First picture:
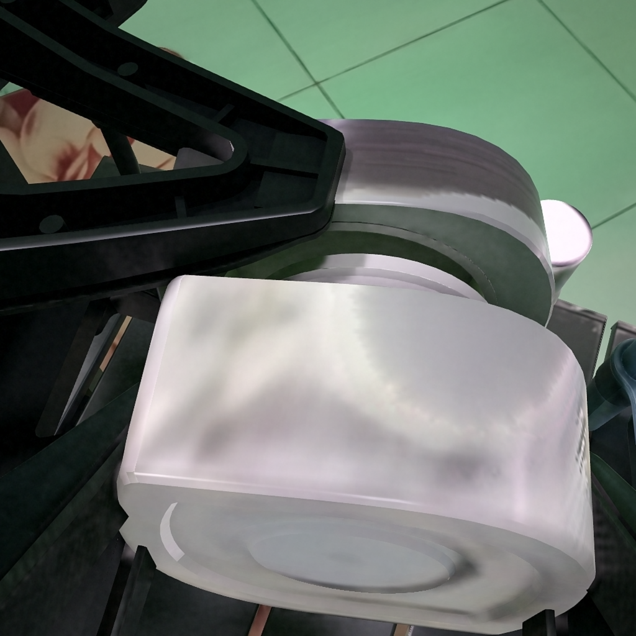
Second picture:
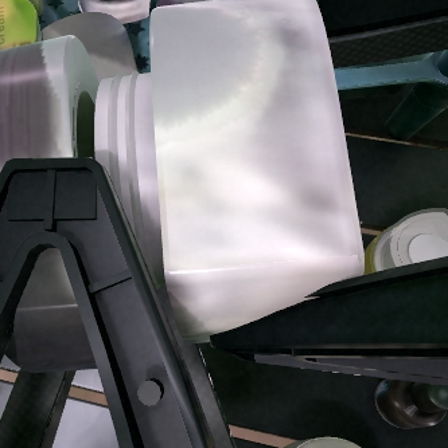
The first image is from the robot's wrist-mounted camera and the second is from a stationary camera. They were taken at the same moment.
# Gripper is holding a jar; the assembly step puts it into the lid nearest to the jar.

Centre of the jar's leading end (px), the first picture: (369, 334)
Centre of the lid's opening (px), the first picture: (350, 317)
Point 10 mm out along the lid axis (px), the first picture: (346, 379)
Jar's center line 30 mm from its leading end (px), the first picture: (347, 547)
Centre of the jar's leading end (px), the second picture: (116, 182)
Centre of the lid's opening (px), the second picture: (103, 200)
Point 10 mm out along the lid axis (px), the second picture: (161, 192)
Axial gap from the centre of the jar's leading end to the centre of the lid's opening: 2.6 mm
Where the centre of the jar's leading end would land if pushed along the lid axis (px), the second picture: (101, 184)
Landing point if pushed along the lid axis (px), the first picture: (370, 318)
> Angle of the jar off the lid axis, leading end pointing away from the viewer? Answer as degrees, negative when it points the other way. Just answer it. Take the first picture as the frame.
+1
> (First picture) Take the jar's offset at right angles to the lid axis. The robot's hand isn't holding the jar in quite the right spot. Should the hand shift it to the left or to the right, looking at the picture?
It should shift it to the left.
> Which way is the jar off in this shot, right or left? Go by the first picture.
It's off to the right.
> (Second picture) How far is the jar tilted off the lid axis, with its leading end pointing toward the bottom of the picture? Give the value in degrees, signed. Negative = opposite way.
-3
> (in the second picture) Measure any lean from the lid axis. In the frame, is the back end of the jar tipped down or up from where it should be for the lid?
down
